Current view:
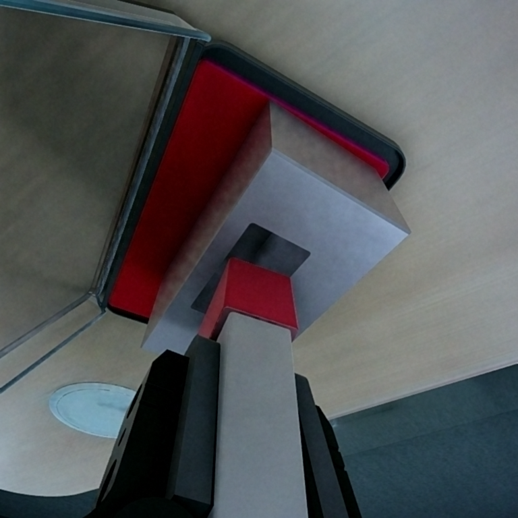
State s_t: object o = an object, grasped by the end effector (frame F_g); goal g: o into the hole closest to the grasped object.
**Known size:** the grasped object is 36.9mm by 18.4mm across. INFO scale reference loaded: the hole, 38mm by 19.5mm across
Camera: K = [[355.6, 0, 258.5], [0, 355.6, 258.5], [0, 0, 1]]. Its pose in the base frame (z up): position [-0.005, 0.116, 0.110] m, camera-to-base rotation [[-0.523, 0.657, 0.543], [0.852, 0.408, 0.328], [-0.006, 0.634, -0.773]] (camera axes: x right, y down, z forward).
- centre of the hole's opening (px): (246, 282)
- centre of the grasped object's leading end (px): (238, 315)
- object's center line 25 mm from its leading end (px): (233, 381)
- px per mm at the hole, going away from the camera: 2.5
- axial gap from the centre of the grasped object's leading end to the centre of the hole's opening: 5 mm
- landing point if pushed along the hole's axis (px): (238, 303)
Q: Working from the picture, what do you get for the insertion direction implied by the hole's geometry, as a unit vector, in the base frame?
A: [0.00, 0.00, -1.00]
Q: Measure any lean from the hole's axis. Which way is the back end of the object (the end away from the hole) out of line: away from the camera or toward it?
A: Toward it
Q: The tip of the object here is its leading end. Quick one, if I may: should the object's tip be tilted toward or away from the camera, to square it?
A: Toward
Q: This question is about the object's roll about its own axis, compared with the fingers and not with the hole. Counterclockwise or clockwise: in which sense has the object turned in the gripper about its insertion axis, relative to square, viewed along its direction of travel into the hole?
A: Counterclockwise
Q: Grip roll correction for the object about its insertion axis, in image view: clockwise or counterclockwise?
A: clockwise
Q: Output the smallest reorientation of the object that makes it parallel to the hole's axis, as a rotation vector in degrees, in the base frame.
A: [-4, 8, 0]
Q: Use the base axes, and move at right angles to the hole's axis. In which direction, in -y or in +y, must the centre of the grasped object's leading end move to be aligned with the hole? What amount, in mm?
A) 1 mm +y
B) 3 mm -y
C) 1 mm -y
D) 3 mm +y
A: B
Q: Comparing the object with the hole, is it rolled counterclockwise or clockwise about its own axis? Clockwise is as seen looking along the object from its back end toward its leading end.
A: counterclockwise
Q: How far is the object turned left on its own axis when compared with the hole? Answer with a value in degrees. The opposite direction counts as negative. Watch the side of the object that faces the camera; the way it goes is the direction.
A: 9
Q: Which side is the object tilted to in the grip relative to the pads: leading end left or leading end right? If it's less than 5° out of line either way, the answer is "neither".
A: neither
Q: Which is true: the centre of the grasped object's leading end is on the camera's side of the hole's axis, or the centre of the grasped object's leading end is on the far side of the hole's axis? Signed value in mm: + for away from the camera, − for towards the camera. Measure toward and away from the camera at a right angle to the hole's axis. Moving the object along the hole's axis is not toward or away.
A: 9
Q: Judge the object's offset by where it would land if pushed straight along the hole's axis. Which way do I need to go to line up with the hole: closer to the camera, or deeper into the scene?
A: Closer to the camera.
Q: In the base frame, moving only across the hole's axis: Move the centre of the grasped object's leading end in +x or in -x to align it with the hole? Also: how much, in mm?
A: 9 mm -x
